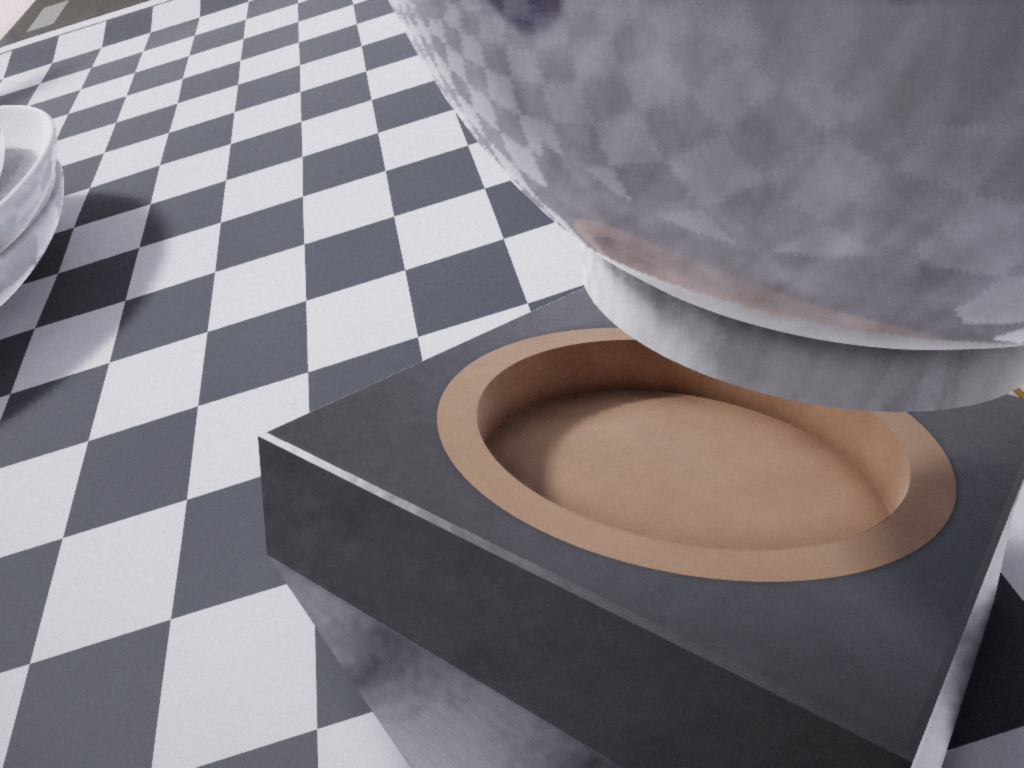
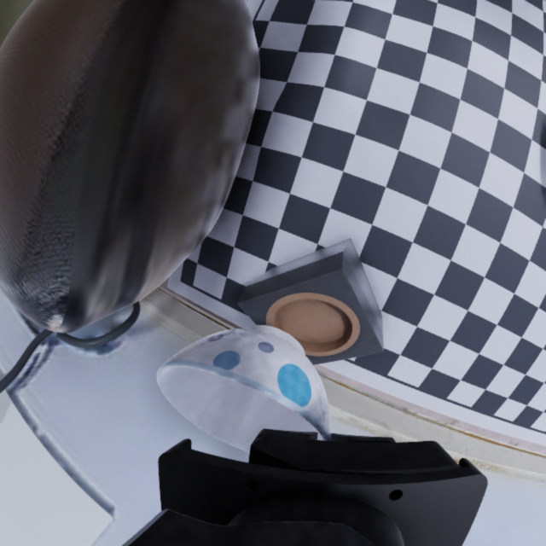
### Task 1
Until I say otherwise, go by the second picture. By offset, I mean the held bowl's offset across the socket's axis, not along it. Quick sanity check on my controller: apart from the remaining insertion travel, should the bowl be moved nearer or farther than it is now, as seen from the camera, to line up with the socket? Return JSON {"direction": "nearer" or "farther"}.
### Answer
{"direction": "farther"}
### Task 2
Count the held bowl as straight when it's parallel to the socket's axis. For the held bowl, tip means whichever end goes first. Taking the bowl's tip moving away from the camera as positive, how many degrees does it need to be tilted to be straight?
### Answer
-2°
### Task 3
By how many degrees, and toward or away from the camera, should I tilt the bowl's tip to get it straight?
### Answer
2 degrees, toward the camera.
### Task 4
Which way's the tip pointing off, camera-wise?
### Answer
Away from the camera.
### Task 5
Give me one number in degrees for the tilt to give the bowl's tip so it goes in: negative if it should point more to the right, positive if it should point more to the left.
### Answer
+7°
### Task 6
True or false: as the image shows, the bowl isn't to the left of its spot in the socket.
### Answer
False
